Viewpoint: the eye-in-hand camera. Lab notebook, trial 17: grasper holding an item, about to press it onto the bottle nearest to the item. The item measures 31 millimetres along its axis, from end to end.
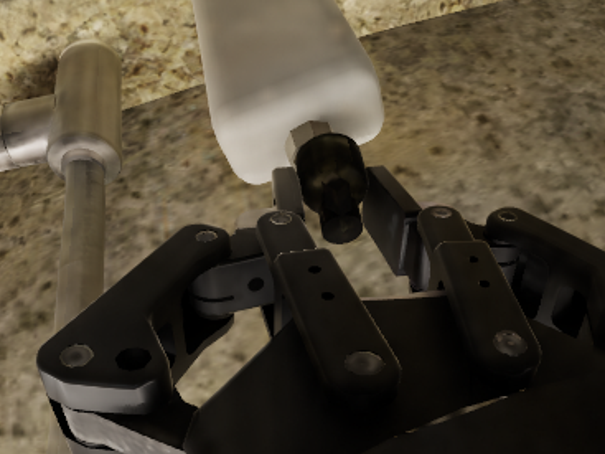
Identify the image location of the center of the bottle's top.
(315, 157)

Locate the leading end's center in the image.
(328, 160)

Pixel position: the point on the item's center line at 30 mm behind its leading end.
(342, 229)

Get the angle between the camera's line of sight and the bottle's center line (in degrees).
51°

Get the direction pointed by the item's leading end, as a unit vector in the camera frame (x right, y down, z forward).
[-0.05, -0.69, 0.72]

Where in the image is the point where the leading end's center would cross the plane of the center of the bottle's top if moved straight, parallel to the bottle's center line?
(323, 146)

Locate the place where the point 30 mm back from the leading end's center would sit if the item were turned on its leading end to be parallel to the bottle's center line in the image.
(353, 231)

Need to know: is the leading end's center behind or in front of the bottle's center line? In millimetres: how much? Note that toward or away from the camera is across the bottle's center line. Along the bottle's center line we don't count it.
In front, 3.9 mm

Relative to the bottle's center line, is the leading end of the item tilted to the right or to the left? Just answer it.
Right

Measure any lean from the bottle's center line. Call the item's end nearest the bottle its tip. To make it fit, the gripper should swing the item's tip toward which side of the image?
Left

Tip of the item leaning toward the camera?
No

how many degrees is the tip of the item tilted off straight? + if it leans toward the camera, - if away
-5°
